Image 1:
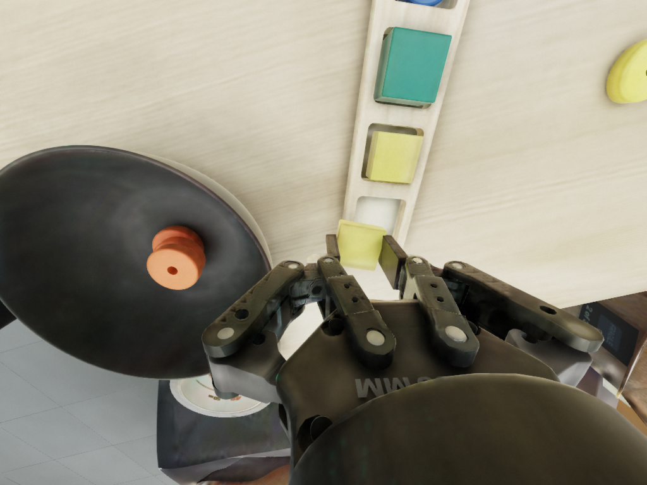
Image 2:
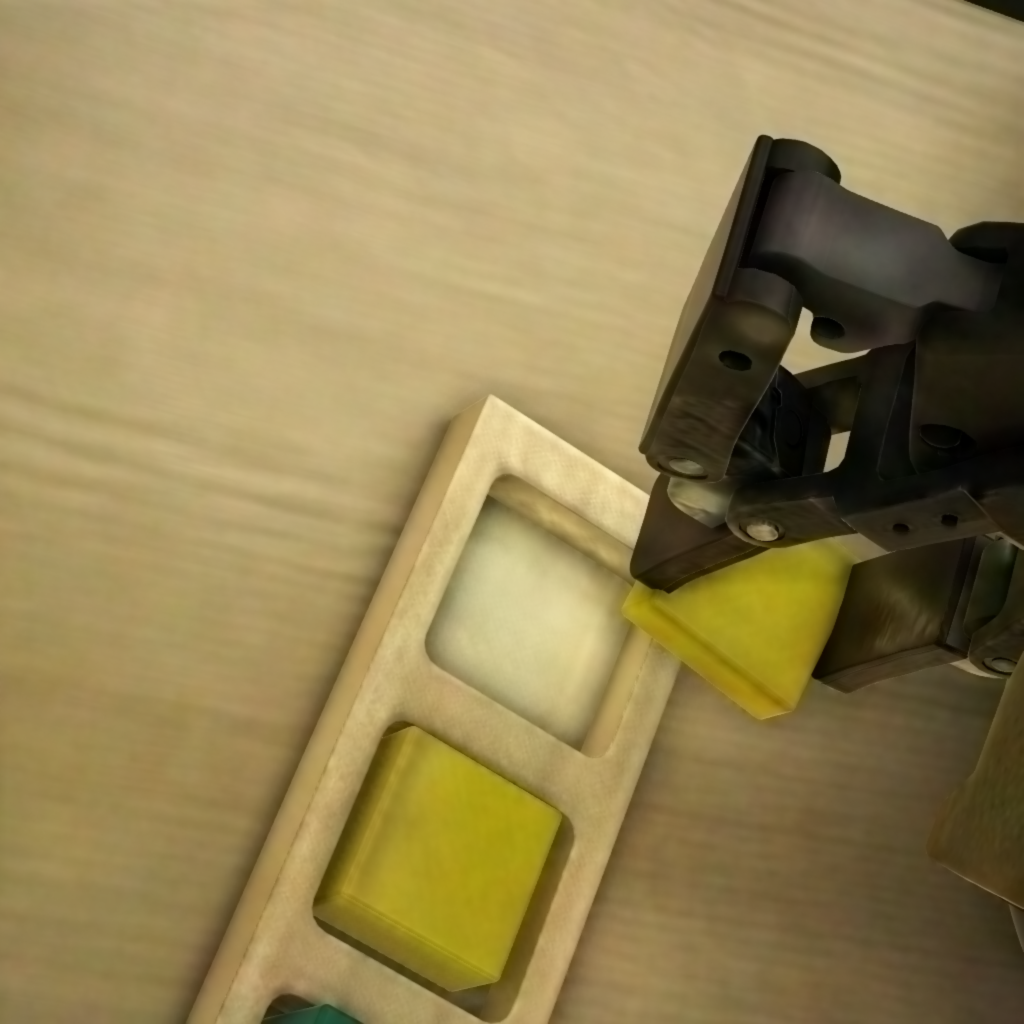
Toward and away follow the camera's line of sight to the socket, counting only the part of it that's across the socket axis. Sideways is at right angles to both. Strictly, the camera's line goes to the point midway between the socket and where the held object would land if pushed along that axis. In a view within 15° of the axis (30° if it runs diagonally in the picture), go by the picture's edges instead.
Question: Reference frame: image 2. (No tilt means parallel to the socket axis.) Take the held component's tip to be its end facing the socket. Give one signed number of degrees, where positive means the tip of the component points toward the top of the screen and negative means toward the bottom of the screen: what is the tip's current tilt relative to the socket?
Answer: 2
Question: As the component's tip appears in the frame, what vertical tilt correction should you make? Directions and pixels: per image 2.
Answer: Tip tilted down
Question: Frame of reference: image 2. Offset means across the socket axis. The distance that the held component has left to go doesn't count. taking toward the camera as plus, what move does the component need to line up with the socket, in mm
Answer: +21 mm
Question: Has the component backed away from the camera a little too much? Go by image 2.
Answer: Yes
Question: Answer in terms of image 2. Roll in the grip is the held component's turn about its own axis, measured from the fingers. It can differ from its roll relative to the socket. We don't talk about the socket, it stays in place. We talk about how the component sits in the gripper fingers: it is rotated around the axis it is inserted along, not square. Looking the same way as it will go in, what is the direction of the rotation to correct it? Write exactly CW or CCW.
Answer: CCW
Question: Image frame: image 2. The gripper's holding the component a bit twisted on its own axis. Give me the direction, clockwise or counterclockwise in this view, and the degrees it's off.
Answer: Clockwise, 10°
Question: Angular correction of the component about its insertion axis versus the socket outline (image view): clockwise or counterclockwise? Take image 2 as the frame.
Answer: counterclockwise
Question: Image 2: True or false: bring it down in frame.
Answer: False
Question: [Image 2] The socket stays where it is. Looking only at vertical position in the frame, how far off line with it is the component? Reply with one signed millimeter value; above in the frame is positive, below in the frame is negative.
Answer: -9 mm
